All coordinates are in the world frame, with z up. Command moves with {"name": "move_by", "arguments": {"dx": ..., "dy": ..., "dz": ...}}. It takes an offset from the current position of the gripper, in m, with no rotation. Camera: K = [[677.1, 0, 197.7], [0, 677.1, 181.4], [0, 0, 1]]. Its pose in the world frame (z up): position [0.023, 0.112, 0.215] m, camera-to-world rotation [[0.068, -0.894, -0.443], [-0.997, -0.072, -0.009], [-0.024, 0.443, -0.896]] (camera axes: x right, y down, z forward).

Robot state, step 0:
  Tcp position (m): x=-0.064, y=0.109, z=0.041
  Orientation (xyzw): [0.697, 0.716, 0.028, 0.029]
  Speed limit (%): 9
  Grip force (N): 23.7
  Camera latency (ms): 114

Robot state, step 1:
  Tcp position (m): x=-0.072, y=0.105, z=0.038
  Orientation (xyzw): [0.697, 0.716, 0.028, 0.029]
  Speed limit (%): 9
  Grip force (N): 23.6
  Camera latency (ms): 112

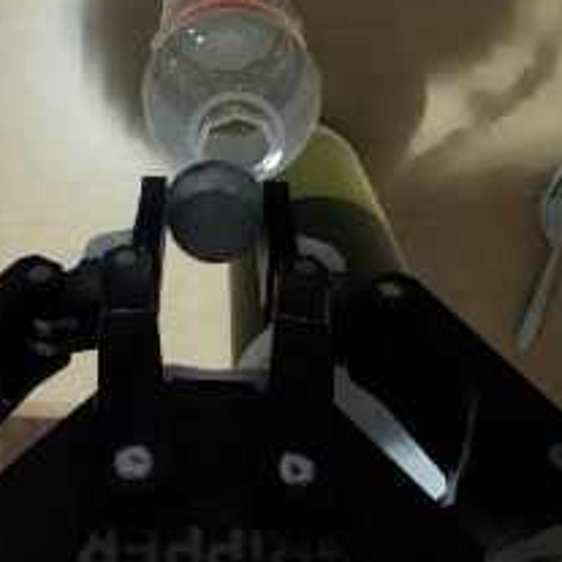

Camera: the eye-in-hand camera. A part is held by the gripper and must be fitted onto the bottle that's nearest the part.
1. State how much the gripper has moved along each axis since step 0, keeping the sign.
x=-0.008, y=-0.004, z=-0.003

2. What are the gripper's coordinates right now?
x=-0.072, y=0.105, z=0.038

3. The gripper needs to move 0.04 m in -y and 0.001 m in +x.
{"name": "move_by", "arguments": {"dx": 0.001, "dy": -0.040, "dz": 0.000}}
